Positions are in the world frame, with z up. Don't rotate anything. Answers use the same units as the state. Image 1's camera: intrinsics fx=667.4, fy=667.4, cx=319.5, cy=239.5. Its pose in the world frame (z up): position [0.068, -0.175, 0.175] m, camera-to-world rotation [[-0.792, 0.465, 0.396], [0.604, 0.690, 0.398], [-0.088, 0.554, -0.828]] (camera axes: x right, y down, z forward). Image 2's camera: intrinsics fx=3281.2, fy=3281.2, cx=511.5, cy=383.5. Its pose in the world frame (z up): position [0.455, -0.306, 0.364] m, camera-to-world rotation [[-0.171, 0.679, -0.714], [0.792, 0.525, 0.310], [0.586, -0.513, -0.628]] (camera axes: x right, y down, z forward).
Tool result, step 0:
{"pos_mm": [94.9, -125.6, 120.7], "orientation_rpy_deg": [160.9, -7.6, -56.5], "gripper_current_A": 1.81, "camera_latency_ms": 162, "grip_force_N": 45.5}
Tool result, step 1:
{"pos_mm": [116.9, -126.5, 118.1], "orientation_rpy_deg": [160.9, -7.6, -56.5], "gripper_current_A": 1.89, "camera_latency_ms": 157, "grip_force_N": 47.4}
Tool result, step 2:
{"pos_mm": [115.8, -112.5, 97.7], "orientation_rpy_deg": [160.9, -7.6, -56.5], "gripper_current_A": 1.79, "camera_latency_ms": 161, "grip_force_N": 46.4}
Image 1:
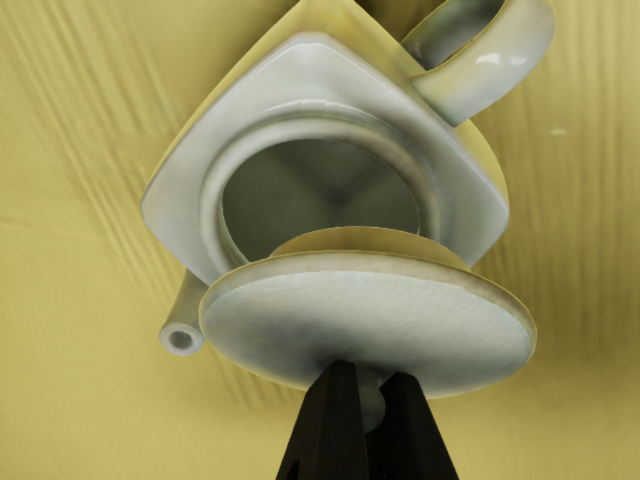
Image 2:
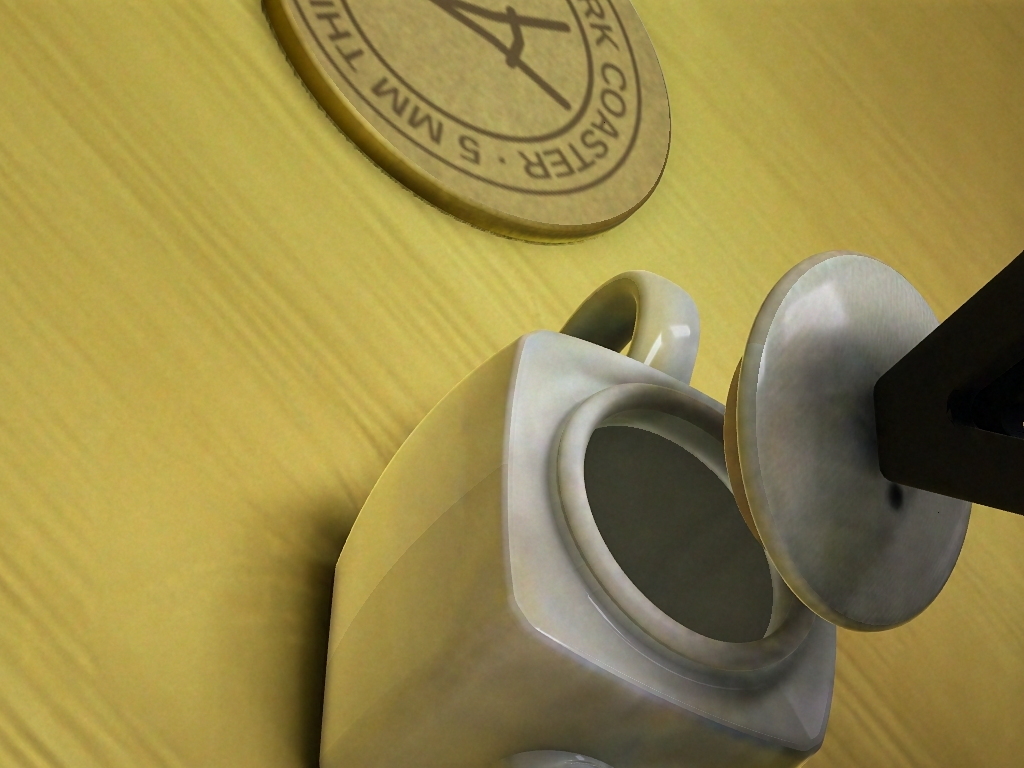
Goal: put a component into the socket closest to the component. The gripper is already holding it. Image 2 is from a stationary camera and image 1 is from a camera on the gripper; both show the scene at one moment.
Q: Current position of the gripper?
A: [115.8, -112.5, 97.7]
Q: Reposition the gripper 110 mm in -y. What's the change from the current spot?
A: [0.0, -110.0, 0.0]
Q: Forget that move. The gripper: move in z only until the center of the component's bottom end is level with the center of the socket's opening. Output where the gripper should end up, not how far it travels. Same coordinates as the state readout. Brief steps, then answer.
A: Now at [115.8, -112.5, 97.7]
Move by [0.0, 0.0, -14.8]
x: 115.8 + 0.0 = 115.8
y: -112.5 + 0.0 = -112.5
z: 97.7 - 14.8 = 82.9
Answer: [115.8, -112.5, 82.9]
